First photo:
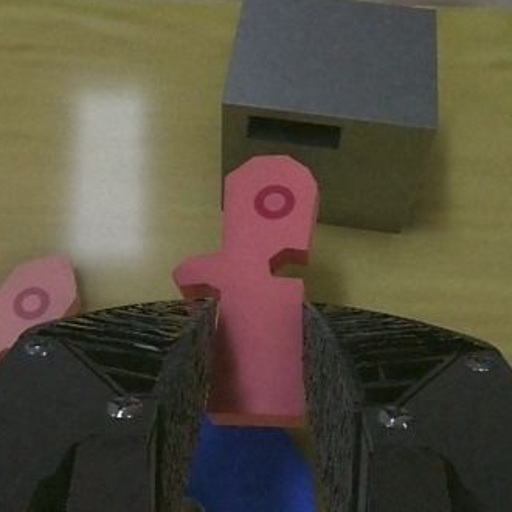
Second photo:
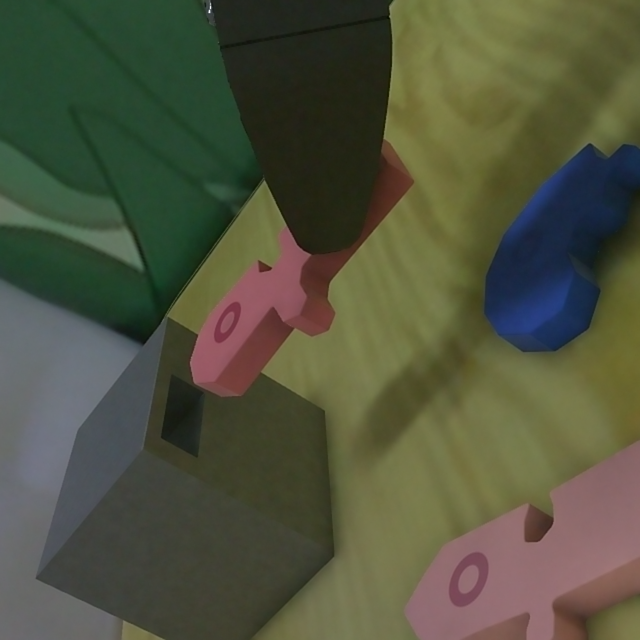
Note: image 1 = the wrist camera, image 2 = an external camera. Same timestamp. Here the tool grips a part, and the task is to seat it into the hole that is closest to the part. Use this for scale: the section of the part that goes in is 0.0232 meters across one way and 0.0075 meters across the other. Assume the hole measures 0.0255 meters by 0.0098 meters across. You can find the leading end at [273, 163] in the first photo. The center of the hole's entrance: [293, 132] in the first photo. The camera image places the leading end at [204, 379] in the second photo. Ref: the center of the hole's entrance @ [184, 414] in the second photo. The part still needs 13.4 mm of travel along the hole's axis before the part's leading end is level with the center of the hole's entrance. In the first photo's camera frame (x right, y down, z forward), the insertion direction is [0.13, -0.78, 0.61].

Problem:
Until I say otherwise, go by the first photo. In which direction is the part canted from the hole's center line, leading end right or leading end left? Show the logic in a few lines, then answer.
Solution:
Leading end at [273, 163]
50 mm back along its center line: [259, 348]
If it were straight, that would be at [246, 346]
The difference has a component of 13.3 px right
At about 4.62 px/mm, that's 13.3 / 4.62 = 2.9 mm
Its rear end leans asin(2.9 / 50) = 3° that way, so its leading end points left
=> Left
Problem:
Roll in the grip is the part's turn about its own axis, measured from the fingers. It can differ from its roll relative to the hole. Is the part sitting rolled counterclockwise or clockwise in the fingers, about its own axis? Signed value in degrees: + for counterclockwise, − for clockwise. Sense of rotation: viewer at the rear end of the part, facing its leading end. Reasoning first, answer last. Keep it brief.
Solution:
Across its leading end, its midline runs from [251, 163] to [295, 163]
Square in the fingers, that would run from [251, 161] to [295, 165]
So it's rolled about 8° counterclockwise
=> 8
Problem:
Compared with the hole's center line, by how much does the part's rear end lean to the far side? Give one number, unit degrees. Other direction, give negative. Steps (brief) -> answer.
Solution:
If it were straight, the part would be seen about 53° from end-on
It's seen about 54° from end-on
Its rear end leans 54 - 53 = 1° to the far side, so its leading end points to the near side
=> 1
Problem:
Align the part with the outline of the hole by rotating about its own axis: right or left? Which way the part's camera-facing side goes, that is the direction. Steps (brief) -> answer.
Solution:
Across its leading end, its midline runs from [251, 163] to [295, 163]
Matched to the hole, that would run from [251, 161] to [295, 165]
So it's rolled about 9° left
=> Right
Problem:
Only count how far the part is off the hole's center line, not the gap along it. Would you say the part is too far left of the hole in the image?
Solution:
Yes
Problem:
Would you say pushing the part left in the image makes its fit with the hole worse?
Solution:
Yes
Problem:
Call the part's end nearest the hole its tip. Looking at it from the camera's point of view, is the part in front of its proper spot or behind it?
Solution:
front
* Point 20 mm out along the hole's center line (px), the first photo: [285, 192]
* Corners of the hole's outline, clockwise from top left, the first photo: [247, 114], [342, 126], [338, 149], [246, 138]
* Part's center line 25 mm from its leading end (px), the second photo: [270, 298]
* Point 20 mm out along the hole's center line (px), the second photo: [232, 355]
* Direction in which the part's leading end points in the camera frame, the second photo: [-0.61, 0.72, 0.34]
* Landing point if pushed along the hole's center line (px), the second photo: [172, 418]
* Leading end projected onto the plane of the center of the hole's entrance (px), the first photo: [279, 123]
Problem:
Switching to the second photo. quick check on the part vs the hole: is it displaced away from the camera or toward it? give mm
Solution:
toward the camera, 4.8 mm
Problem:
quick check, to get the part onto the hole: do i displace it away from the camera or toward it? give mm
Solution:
away from the camera, 4.8 mm
